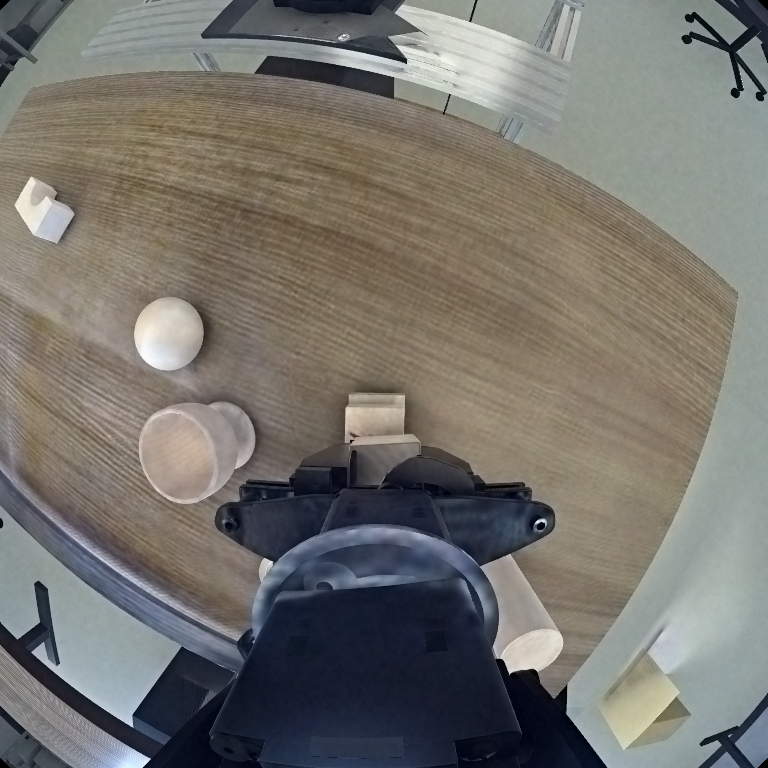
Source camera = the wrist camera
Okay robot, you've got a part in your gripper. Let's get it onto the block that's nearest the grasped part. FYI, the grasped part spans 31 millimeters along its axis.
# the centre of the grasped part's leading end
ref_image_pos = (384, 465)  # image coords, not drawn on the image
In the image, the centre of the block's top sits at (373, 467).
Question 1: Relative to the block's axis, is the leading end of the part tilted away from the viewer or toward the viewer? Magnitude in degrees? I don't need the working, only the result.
4.9 deg away
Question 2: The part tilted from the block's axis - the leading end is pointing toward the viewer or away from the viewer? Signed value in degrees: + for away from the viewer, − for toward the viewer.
4.9
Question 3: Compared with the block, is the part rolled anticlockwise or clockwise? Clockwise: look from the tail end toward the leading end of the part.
anticlockwise
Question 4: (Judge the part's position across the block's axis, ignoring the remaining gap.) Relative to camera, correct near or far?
Far
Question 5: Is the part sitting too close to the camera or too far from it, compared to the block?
Too close
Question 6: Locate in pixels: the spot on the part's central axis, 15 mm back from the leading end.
(384, 471)
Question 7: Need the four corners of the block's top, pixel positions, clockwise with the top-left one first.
(345, 405), (405, 408), (400, 523), (343, 520)
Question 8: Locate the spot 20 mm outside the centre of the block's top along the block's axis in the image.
(371, 479)
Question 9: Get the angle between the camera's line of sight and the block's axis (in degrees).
16.0
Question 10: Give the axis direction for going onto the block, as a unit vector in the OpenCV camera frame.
[0.01, -0.05, 1.00]
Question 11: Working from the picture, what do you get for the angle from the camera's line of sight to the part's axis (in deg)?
10.6
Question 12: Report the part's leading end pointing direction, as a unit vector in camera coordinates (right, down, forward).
[0.01, 0.04, 1.00]
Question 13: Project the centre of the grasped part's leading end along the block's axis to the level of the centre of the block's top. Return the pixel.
(384, 463)
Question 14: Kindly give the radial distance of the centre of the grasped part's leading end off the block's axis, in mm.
6
